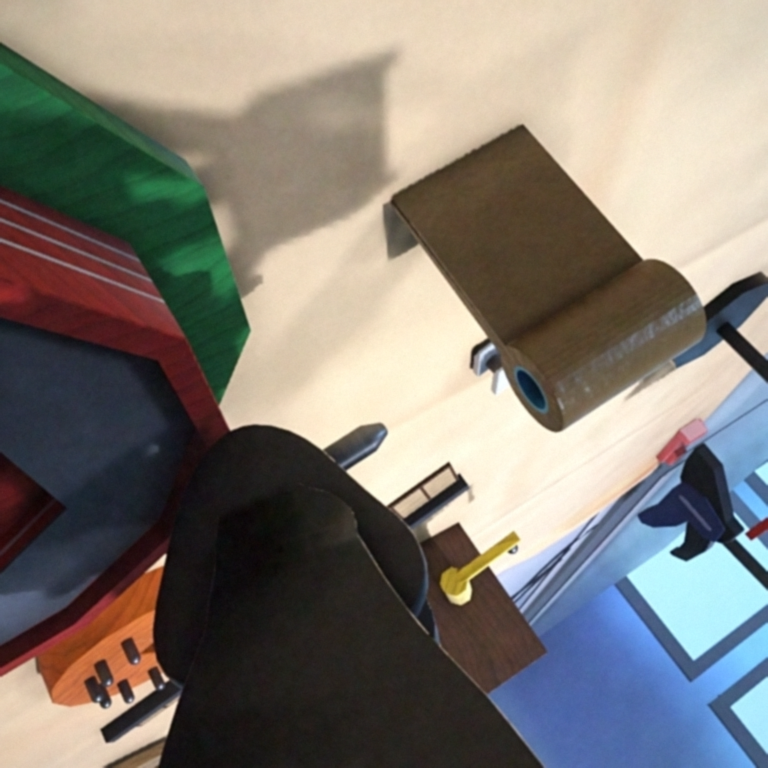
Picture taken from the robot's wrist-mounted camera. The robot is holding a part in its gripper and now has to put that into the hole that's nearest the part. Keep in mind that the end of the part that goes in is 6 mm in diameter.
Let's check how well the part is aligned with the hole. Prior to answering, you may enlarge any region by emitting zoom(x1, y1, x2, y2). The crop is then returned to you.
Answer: zoom(270, 210, 570, 510)
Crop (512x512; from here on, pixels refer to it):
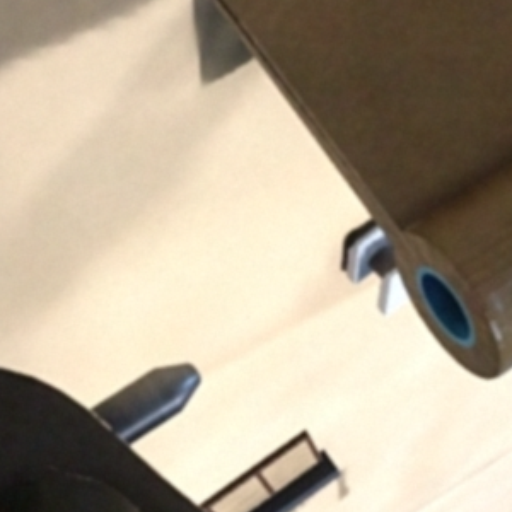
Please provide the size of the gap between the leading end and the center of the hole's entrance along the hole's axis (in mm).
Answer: 31.5 mm
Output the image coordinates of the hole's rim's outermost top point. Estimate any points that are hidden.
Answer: [423, 273]
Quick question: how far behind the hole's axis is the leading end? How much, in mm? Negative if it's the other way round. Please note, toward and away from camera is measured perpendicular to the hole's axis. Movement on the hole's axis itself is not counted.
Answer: -5.7
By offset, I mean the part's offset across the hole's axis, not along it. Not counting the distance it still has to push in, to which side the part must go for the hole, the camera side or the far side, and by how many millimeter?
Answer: To the far side, 5.7 mm.
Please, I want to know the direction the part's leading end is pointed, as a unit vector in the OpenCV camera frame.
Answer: [0.83, -0.52, 0.21]
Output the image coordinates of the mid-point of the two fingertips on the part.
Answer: [14, 449]
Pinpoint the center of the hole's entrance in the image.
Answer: [445, 306]
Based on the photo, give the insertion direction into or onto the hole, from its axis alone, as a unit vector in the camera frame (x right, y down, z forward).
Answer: [0.84, -0.51, 0.18]
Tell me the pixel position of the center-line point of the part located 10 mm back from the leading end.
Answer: [123, 418]
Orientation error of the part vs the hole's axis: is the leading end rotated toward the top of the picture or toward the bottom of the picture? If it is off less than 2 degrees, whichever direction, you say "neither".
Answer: neither
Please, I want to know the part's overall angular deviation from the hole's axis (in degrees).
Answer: 1.7 degrees
